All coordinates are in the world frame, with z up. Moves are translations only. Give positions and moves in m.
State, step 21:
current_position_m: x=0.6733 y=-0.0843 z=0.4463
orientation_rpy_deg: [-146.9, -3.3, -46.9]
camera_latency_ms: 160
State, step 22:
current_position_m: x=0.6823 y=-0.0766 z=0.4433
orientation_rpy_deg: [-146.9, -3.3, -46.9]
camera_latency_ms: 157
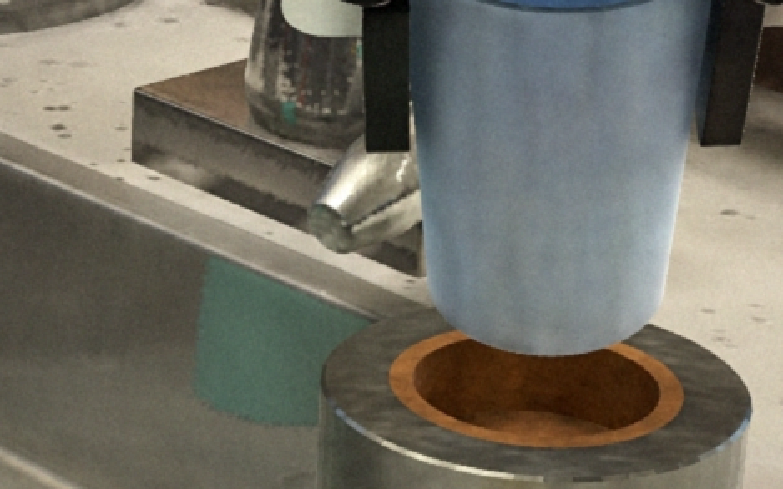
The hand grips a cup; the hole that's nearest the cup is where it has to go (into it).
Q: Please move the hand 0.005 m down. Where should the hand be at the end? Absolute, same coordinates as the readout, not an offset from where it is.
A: x=0.6823 y=-0.0766 z=0.4383

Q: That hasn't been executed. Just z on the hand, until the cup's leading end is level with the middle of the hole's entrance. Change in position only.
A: x=0.0000 y=0.0000 z=-0.0186
